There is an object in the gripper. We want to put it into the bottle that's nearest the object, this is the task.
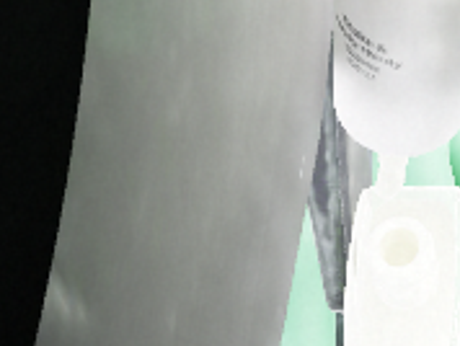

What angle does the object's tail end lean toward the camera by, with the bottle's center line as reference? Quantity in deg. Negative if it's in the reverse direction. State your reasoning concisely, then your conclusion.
Leading end at (388, 193)
30 mm back along its center line: (402, 83)
If it were straight, that would be at (367, 81)
The difference has a component of 7.5 px toward the camera
At about 7.59 px/mm, that's 7.5 / 7.59 = 1.0 mm
Its tail end leans asin(1.0 / 30) = 2° that way, so its leading end points away from the camera
Answer: 2
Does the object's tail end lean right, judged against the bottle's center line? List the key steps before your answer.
Leading end at (388, 193)
30 mm back along its center line: (402, 83)
If it were straight, that would be at (367, 81)
The difference has a component of 34.7 px right
At about 8.9 px/mm, that's 34.7 / 8.9 = 3.9 mm
Its tail end leans asin(3.9 / 30) = 7° that way, so its leading end points left
Answer: yes
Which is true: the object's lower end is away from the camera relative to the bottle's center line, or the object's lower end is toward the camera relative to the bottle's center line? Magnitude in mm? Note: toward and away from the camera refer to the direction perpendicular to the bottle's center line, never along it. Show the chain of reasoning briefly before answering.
Leading end at (388, 193), bottle at (398, 246)
Gap along the axis ≈ 21.4 mm
Pushed straight in, it lands at (399, 248)
Its miss has a component of 2.1 px toward the camera
Scale that way ≈ 5.7 px/mm
Offset = 2.1 / 5.7 = 0.4 mm
Answer: 0.4 mm toward
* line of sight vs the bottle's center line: 22°
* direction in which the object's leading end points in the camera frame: [-0.02, 0.40, 0.92]
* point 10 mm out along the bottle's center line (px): (394, 222)
